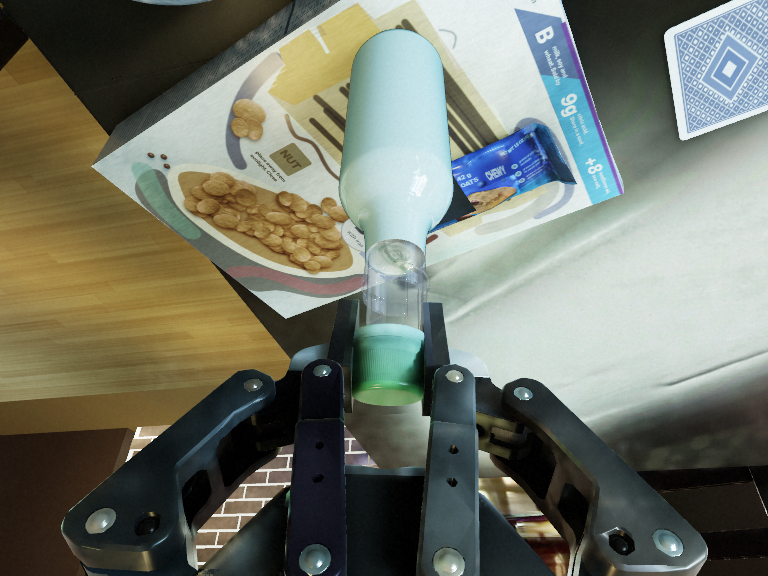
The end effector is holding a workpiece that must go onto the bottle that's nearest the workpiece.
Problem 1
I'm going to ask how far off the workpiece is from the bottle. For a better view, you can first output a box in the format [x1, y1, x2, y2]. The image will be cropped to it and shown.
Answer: [320, 310, 450, 440]
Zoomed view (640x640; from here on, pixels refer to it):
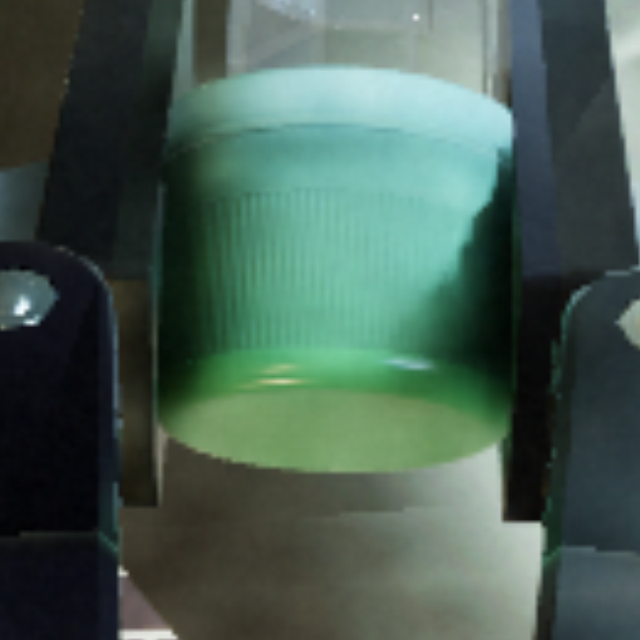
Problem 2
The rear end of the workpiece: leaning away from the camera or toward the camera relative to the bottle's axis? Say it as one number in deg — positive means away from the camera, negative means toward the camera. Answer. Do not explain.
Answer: 9.9
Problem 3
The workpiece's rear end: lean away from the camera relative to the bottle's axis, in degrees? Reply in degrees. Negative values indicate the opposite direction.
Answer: 9.9
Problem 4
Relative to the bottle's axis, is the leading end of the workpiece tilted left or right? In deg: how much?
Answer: Right, 0.5 degrees
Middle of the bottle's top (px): x=366, y=98
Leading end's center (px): x=340, y=135
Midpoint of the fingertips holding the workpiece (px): x=343, y=47
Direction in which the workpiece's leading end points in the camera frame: [0.03, -0.89, 0.45]
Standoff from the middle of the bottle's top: 2.6 mm
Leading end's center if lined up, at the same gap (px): x=366, y=130
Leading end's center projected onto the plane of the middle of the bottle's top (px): x=341, y=103
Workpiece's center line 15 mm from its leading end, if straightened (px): x=335, y=333
